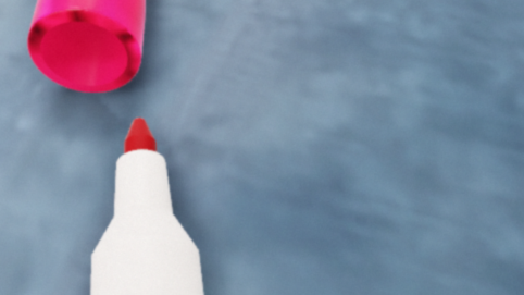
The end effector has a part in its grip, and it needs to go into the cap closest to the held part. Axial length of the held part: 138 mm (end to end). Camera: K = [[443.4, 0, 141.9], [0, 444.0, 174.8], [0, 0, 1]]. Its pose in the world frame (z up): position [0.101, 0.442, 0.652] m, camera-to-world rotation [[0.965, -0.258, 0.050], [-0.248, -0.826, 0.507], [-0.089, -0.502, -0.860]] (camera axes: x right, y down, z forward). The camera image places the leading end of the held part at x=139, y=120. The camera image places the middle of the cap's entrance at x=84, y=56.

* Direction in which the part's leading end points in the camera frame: [-0.04, -0.85, 0.52]
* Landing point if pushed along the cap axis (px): x=143, y=67
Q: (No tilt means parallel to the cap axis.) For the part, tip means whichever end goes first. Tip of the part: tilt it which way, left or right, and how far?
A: 6° to the right
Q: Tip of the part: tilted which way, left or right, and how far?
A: 6° to the left
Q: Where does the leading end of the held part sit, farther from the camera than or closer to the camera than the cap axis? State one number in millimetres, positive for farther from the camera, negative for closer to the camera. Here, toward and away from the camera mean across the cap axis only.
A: 0
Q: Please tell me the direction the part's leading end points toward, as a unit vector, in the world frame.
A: [0.21, 0.98, -0.02]
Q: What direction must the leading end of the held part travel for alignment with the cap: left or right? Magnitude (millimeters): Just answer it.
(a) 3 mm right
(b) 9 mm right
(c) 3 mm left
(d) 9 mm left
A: d
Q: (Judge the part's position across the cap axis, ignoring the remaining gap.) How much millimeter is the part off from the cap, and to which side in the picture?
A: 9 mm to the right
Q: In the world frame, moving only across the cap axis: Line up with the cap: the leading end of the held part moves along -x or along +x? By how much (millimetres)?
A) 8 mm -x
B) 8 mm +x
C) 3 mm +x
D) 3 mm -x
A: A
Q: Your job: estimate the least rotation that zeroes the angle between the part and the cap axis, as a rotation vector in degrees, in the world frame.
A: [1, 0, -6]
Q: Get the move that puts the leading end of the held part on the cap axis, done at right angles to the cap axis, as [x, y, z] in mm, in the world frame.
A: [-8.1, 2.7, 2.5]
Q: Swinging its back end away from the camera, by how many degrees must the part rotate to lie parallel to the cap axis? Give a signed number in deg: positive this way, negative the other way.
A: 2
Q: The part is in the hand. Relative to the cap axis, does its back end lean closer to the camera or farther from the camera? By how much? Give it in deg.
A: Closer, 2°
